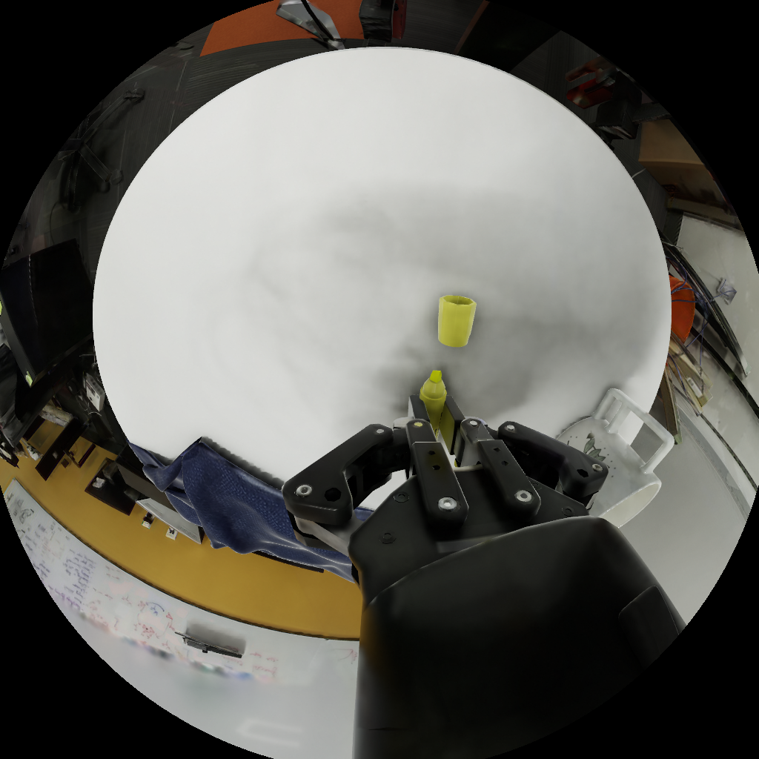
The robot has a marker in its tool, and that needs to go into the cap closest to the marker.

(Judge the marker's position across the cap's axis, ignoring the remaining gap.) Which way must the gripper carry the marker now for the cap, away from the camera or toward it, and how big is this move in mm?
Away from the camera, 6.0 mm.
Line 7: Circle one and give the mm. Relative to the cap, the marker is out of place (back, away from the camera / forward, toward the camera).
Forward, toward the camera, 6.0 mm
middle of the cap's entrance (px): [452, 340]
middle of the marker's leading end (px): [437, 369]
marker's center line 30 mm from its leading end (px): [431, 409]
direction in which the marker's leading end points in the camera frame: [0.00, -0.80, -0.60]
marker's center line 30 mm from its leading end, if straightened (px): [431, 410]
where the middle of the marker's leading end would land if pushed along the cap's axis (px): [441, 343]
